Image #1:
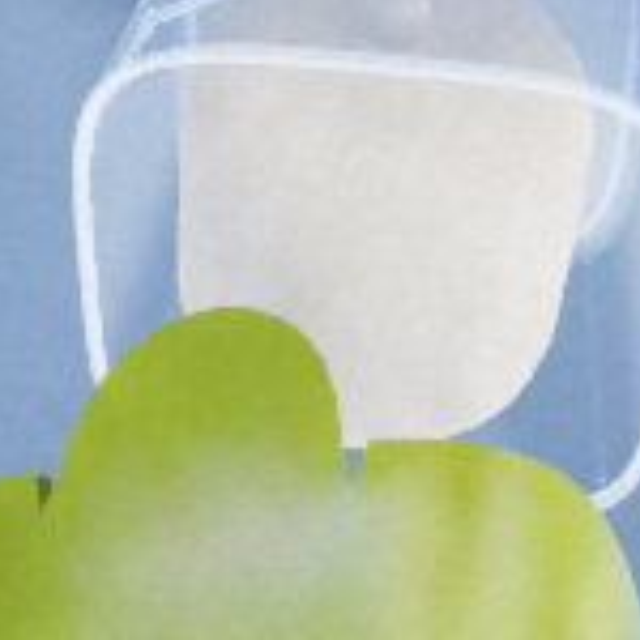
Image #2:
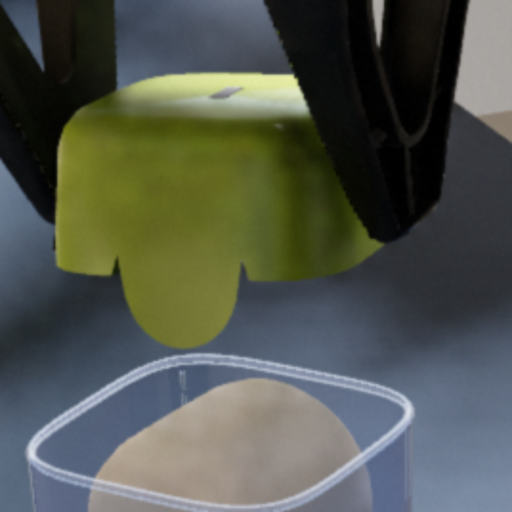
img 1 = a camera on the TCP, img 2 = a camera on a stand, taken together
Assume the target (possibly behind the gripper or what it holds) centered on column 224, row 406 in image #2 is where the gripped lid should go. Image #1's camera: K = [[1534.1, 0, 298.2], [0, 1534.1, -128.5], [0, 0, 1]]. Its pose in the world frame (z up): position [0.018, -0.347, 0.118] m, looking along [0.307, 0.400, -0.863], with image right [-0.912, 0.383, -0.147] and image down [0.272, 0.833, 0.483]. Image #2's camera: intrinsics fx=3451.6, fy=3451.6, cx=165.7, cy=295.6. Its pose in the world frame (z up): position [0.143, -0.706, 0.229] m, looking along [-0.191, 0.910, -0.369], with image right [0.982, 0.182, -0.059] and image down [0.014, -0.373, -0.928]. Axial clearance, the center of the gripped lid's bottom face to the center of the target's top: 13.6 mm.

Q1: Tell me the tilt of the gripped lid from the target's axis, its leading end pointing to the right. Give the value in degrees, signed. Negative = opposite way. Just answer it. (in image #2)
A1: -1
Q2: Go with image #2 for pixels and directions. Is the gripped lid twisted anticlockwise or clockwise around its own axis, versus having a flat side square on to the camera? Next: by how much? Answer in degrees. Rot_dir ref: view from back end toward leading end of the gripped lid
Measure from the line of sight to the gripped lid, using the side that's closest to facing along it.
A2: 18° clockwise
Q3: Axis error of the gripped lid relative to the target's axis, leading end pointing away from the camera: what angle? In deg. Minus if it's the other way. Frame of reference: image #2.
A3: -9
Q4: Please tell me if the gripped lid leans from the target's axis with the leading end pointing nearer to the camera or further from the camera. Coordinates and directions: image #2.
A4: Nearer
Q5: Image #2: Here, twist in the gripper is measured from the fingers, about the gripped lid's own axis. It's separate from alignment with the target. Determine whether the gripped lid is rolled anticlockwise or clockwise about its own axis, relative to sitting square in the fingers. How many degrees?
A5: 15° anticlockwise
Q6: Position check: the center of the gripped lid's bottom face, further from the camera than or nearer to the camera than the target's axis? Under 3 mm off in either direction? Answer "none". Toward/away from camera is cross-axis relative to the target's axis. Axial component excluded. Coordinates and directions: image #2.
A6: none
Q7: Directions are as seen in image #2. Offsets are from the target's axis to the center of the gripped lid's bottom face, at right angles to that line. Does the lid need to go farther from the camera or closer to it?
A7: Closer to the camera, by 1.6 mm.
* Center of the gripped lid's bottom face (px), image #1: [320, 512]
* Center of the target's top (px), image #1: [355, 338]
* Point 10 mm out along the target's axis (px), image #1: [339, 446]
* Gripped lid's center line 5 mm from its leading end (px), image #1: [315, 584]
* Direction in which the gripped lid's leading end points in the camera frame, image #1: [0.08, -0.61, 0.79]
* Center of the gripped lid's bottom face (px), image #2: [233, 311]
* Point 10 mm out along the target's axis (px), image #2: [220, 340]
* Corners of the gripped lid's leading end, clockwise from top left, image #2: [150, 347], [251, 275], [309, 277], [213, 350]
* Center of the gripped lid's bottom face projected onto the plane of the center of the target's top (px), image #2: [238, 401]
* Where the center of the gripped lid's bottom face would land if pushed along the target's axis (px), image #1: [345, 360]
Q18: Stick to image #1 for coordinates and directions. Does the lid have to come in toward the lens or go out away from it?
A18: in
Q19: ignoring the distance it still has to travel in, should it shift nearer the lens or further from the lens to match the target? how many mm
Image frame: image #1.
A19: nearer the lens, 2.4 mm
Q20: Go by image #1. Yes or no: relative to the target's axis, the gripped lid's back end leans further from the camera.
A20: Yes
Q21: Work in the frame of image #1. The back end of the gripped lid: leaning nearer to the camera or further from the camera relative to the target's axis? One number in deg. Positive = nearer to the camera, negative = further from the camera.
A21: -8
